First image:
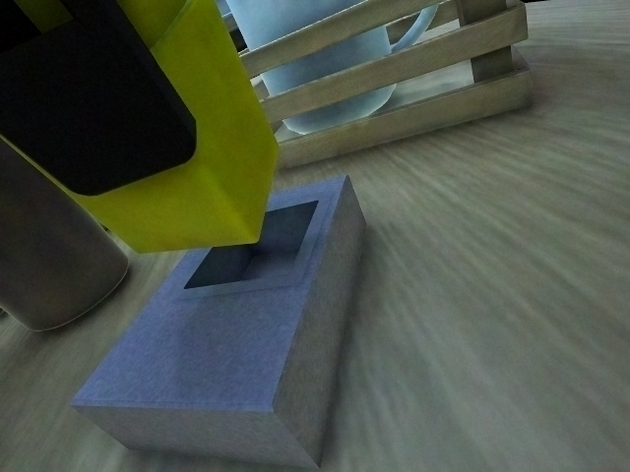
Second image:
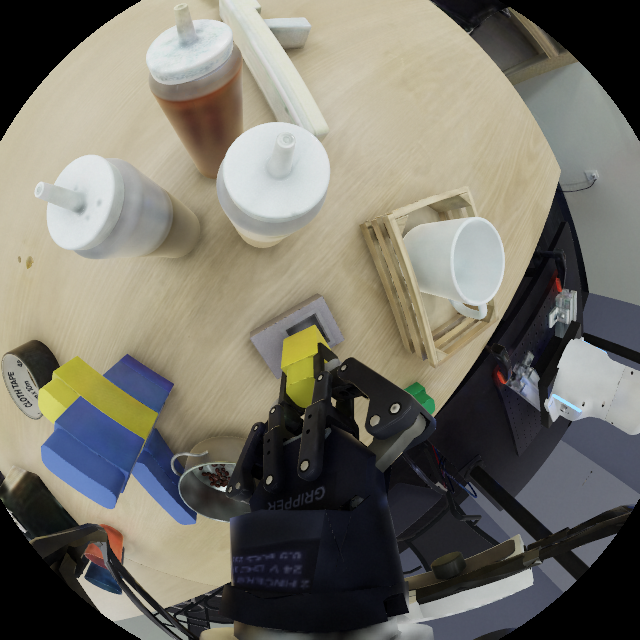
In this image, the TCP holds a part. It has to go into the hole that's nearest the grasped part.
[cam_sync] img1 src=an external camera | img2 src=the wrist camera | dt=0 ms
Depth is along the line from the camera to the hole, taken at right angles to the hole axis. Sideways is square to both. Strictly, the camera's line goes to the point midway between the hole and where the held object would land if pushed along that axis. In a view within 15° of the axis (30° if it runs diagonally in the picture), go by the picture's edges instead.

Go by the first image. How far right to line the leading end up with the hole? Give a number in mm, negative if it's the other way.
3.5

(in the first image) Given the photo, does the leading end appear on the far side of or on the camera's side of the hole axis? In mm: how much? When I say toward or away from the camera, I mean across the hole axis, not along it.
3.9 mm to the camera's side

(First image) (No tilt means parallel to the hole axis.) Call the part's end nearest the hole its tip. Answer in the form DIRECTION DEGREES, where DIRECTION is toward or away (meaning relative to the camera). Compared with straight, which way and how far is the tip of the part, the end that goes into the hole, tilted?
away 19

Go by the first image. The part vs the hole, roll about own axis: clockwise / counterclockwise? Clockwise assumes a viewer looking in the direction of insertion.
counterclockwise

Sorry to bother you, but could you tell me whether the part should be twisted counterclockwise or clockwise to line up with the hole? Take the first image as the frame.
Clockwise
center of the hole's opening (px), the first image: [255, 241]
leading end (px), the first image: [212, 196]
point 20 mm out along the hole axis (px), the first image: [219, 181]
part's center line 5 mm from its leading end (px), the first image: [201, 182]
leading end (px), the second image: [307, 345]
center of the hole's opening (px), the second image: [308, 336]
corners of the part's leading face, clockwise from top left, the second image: [283, 339], [315, 324], [331, 350], [300, 363]
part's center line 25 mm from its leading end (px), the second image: [308, 363]
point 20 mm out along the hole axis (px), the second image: [313, 342]
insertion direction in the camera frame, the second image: [-0.25, -0.24, 0.94]
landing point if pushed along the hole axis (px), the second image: [303, 338]
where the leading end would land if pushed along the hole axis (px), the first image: [247, 253]
